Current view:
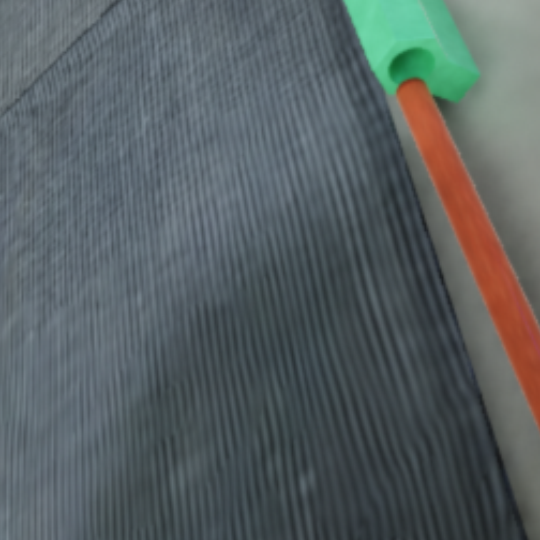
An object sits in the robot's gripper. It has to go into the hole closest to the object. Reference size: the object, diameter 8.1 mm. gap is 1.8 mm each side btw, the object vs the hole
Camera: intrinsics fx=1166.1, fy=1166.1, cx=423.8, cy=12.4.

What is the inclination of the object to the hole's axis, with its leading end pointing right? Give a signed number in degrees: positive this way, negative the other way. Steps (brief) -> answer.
Leading end at (410, 89)
50 mm back along its center line: (479, 242)
If it were straight, that would be at (477, 242)
The difference has a component of 2.0 px right
At about 4.74 px/mm, that's 2.0 / 4.74 = 0.4 mm
Its tail end leans asin(0.4 / 50) = 0° that way
So: 0

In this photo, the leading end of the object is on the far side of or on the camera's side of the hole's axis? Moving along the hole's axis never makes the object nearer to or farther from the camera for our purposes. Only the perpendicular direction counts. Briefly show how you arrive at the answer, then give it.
Leading end at (410, 89), hole at (411, 66)
Gap along the axis ≈ 1.5 mm
Pushed straight in, it lands at (409, 85)
Its miss has a component of 16.0 px away from the camera
Scale that way ≈ 2.96 px/mm
Offset = 16.0 / 2.96 = 5.4 mm
So: Far side

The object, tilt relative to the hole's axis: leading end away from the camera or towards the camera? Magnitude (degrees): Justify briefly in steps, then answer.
If it were straight, the object would be seen about 45° from end-on
It's seen about 45° from end-on
Its tail end leans 45 - 45 = 0°
So: 0°

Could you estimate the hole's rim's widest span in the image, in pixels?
49

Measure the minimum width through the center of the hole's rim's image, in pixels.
35

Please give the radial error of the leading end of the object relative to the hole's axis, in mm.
5.9
